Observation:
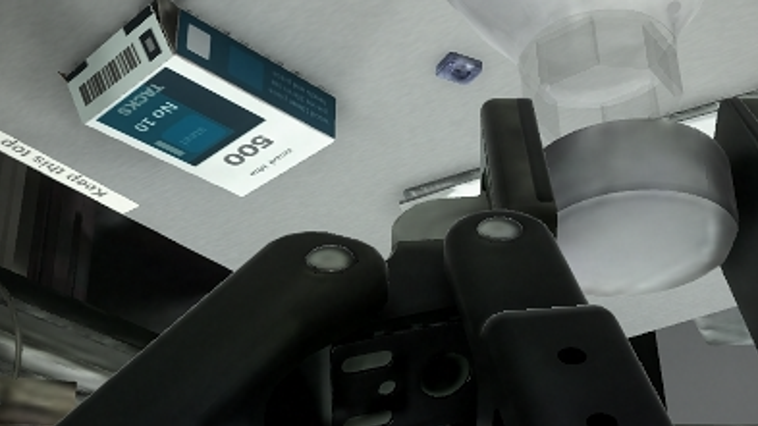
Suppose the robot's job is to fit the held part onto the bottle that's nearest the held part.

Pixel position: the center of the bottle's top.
(603, 107)
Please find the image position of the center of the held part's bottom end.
(623, 177)
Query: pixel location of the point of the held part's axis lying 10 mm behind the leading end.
(629, 237)
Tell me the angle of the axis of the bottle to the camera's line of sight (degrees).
55.2 deg
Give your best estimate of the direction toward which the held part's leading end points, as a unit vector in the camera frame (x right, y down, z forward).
[0.00, -0.87, 0.49]
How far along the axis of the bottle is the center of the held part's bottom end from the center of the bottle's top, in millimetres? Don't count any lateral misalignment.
17 mm
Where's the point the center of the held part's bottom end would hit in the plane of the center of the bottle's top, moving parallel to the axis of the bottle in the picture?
(610, 83)
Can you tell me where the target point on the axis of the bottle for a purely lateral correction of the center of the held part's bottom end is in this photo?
(614, 199)
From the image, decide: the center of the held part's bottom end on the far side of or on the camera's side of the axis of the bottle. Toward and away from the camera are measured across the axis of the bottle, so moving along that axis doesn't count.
camera's side
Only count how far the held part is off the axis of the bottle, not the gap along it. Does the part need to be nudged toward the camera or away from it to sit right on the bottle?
Away from it
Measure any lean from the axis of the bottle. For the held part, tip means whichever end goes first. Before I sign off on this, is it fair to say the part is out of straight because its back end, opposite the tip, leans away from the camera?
No
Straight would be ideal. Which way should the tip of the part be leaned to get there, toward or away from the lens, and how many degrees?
Toward the lens, 2.1°
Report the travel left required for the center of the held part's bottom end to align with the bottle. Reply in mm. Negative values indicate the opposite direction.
+2
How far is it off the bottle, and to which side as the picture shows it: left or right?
2 mm to the right
